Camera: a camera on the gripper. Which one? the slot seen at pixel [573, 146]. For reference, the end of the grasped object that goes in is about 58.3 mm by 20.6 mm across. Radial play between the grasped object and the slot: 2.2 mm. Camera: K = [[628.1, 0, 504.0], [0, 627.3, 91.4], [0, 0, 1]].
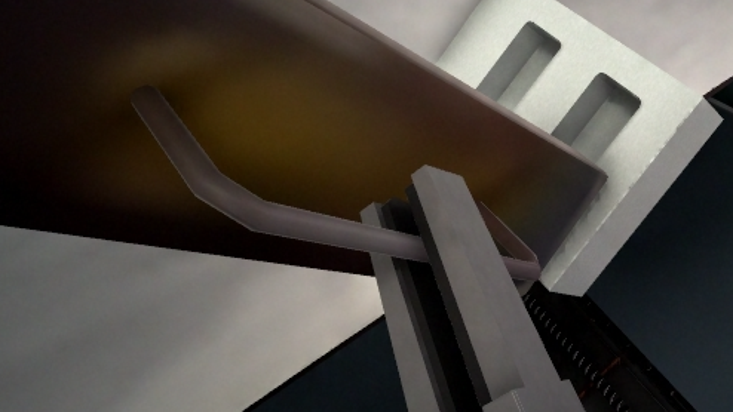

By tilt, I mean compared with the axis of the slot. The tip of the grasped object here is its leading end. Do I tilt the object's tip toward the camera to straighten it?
Yes.
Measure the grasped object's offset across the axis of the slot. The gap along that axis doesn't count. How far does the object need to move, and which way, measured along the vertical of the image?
31.6 mm toward the top
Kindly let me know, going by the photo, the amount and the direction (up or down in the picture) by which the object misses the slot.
Down, 31.6 mm
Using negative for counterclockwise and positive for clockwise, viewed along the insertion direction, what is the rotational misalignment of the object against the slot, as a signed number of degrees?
-3°
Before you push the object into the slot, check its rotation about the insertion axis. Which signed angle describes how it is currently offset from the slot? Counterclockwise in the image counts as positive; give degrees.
+3°
